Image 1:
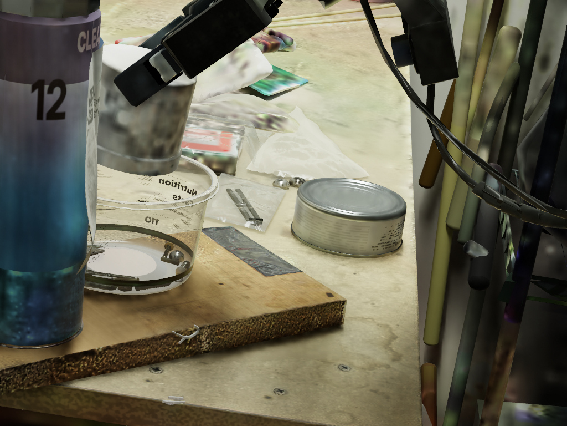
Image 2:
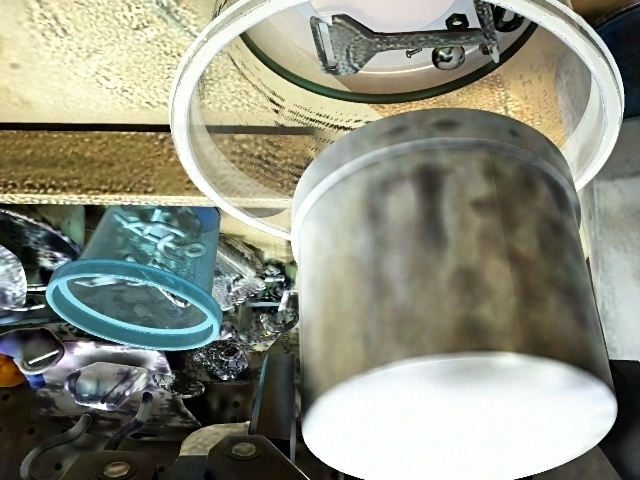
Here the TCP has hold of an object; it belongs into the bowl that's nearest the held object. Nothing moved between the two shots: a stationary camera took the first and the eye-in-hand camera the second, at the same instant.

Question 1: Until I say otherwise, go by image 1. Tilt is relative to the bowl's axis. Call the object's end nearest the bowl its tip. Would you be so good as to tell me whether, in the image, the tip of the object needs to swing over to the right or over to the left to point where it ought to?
It needs to swing 8.9° over to the right.
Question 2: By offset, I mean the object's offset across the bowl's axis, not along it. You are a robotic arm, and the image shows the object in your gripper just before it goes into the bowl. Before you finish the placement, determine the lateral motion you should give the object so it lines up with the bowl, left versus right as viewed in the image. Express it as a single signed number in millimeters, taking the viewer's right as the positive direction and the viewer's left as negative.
+4 mm
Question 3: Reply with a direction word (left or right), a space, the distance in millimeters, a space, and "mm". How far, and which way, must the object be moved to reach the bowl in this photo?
right 4 mm
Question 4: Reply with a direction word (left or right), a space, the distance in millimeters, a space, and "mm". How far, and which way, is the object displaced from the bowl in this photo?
left 4 mm
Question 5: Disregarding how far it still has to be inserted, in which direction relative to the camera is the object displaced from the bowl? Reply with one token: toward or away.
toward
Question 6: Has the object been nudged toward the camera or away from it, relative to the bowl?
Toward it
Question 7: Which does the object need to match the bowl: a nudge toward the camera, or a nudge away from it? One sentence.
It needs a nudge away from the camera.
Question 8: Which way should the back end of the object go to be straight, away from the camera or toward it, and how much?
Away from the camera, 3.2 degrees.
